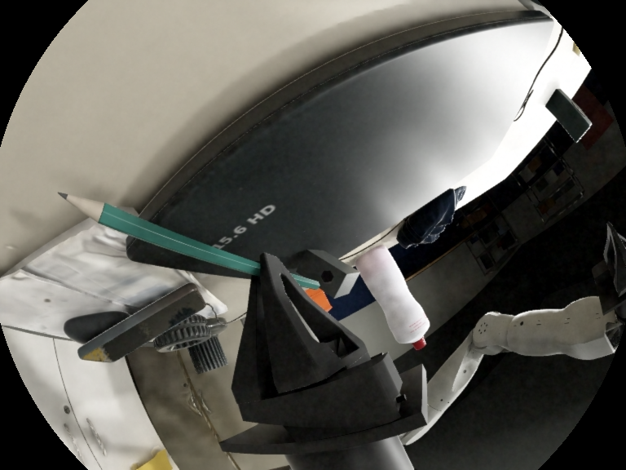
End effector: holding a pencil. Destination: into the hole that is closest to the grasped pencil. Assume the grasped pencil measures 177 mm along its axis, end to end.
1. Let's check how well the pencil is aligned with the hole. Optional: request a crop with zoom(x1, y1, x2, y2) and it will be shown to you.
zoom(270, 250, 370, 350)
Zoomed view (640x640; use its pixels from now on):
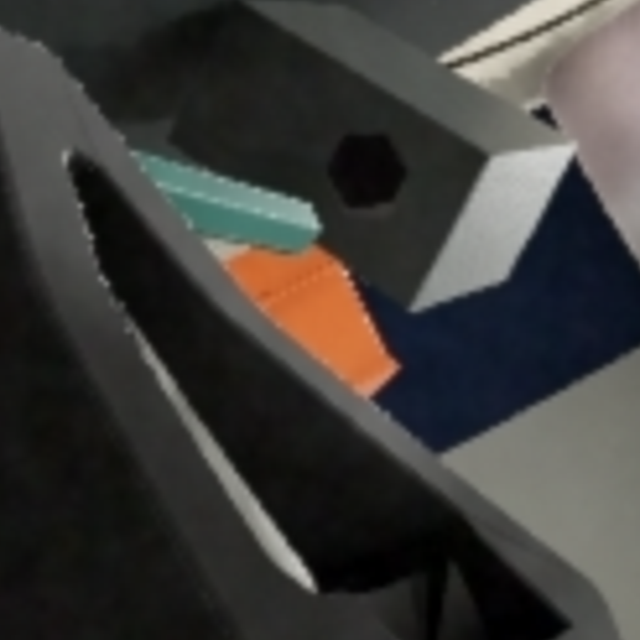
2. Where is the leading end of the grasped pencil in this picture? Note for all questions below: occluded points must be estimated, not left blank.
(297, 229)
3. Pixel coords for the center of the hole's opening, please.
(366, 172)
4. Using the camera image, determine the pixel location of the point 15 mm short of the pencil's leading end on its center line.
(242, 215)
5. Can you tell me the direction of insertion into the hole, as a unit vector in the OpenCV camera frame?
[0.52, 0.10, 0.85]
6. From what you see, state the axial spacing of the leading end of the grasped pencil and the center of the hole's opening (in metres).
0.024
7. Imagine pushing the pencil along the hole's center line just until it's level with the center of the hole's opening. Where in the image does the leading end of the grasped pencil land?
(380, 214)
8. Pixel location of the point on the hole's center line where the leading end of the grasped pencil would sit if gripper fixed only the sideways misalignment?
(282, 183)
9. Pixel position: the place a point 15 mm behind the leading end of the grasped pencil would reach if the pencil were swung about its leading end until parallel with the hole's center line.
(235, 241)
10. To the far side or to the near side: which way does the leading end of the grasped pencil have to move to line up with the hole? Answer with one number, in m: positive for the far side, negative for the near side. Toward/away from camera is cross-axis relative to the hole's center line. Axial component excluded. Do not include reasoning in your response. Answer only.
+0.001
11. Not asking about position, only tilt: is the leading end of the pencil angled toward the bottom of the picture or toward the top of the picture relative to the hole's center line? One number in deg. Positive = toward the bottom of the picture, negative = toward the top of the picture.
+11
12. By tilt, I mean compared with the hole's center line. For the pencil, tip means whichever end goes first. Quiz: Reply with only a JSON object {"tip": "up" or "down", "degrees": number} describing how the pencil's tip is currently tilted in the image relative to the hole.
{"tip": "down", "degrees": 11}
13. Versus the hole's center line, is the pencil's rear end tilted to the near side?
yes
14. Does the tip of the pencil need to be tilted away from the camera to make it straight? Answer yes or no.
no
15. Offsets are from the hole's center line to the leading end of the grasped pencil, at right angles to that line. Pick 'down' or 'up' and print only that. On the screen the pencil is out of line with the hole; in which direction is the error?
down
